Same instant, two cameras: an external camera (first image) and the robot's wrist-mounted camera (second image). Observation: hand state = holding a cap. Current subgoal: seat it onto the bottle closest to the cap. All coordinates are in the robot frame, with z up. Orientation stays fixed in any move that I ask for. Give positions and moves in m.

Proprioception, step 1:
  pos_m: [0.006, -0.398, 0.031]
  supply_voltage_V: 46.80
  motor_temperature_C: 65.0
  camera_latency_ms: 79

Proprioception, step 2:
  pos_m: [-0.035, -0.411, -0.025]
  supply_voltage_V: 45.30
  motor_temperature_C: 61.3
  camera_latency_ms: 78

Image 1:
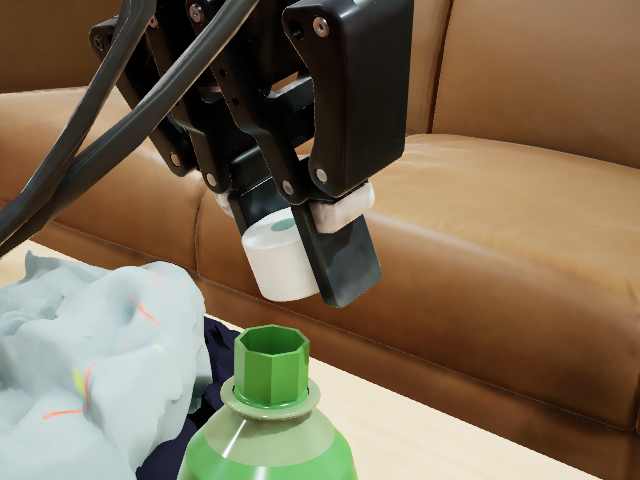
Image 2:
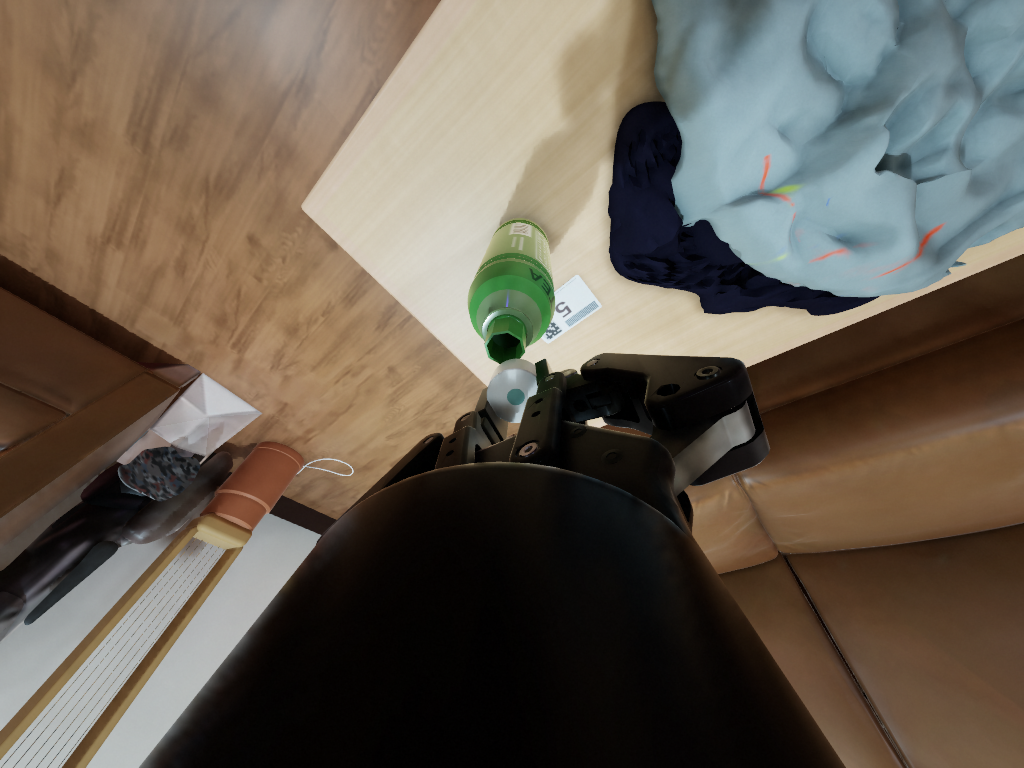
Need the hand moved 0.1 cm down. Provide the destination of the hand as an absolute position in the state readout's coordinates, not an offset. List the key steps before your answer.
Now at [-0.035, -0.411, -0.025]
Move by [0.000, 0.000, -0.001]
x: -0.035 + 0.000 = -0.035
y: -0.411 + 0.000 = -0.411
z: -0.025 - 0.001 = -0.026
Answer: [-0.035, -0.411, -0.026]

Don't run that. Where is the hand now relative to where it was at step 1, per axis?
[-0.041, -0.013, -0.056]
